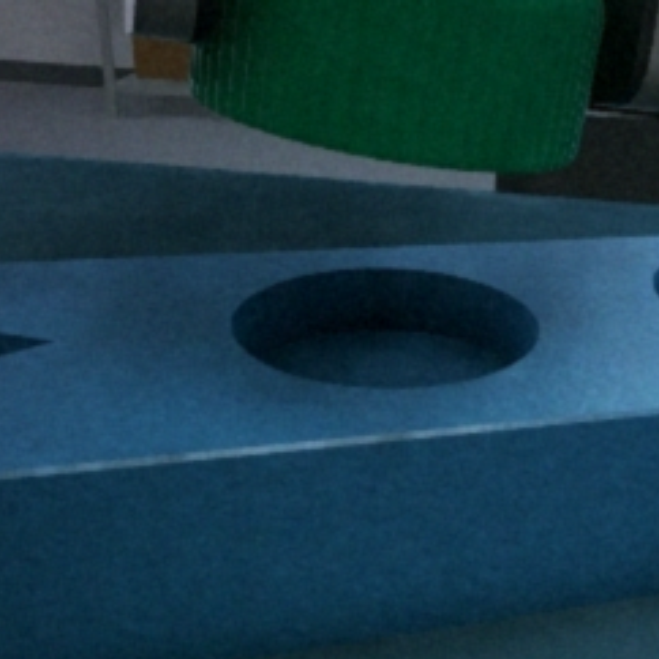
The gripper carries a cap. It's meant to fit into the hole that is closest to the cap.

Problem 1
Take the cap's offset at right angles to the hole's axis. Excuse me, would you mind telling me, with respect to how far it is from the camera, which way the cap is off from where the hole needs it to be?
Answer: Too near the camera

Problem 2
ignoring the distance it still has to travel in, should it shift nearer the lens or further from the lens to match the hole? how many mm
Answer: further from the lens, 20.1 mm

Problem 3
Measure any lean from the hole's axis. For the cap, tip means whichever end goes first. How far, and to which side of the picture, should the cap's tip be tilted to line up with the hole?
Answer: 7° to the right
